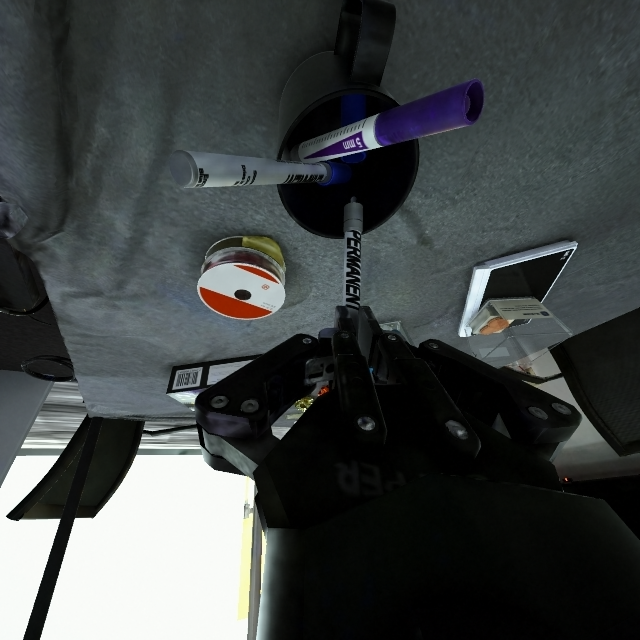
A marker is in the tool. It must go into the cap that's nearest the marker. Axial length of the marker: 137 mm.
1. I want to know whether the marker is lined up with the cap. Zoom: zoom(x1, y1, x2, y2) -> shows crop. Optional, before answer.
zoom(280, 120, 430, 270)
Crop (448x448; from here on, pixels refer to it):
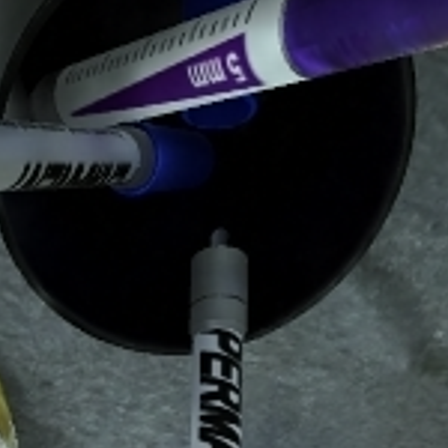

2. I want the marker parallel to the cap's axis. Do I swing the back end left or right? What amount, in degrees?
1° right

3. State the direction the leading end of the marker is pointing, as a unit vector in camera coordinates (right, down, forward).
[0.03, -0.99, 0.11]

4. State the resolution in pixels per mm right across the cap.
4.5

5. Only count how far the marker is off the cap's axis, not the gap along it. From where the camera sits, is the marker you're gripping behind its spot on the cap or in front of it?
Behind

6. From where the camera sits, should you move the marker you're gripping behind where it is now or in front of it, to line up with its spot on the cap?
In front

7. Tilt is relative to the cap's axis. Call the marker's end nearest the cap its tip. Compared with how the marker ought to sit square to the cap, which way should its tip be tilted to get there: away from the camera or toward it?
Toward it

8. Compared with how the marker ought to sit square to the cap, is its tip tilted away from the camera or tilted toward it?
Away from the camera

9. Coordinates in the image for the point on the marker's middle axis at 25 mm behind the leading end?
(218, 332)

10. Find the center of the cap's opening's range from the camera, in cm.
20.7 cm

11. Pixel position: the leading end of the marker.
(220, 229)

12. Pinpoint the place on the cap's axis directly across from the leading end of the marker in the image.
(218, 221)

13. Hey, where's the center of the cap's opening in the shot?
(218, 111)

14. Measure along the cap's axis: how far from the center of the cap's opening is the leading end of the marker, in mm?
23.5 mm

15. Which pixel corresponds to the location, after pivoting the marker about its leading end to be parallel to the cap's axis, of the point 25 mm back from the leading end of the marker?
(219, 340)
